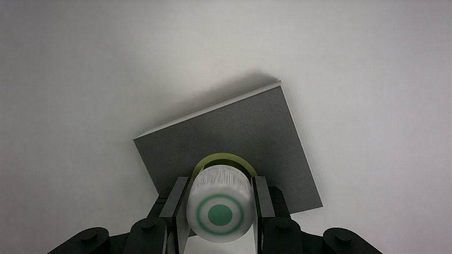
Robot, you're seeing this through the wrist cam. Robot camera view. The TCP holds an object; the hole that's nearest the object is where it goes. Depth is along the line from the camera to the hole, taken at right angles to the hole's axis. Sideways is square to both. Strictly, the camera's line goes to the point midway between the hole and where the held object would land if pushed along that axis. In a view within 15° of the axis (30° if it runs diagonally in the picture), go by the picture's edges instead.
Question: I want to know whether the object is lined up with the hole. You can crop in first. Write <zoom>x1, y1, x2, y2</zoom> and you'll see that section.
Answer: <zoom>170, 130, 290, 250</zoom>
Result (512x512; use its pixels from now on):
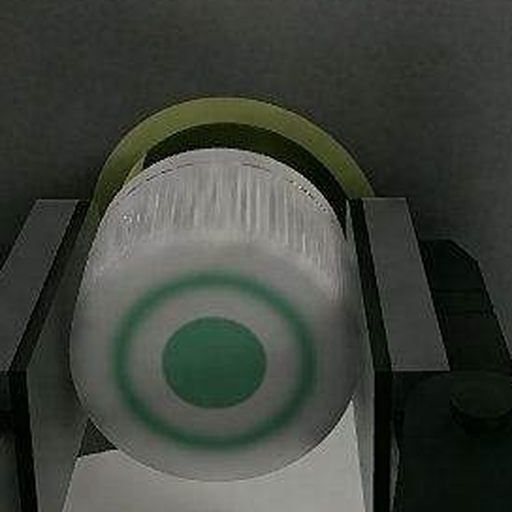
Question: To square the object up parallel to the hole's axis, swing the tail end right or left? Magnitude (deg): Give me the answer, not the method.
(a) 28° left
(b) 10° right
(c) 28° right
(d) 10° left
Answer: d
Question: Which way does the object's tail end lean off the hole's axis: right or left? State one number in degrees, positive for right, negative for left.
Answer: 10
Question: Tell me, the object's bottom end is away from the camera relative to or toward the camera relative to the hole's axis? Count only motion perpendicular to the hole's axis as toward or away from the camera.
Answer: toward
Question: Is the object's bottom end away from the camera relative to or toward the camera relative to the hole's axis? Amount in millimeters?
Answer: toward, 3.6 mm
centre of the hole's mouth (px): (234, 239)
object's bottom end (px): (220, 263)
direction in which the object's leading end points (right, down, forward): [0.02, -0.29, 0.96]
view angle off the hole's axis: 30°
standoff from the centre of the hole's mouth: 12.7 mm
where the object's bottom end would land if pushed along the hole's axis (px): (241, 215)
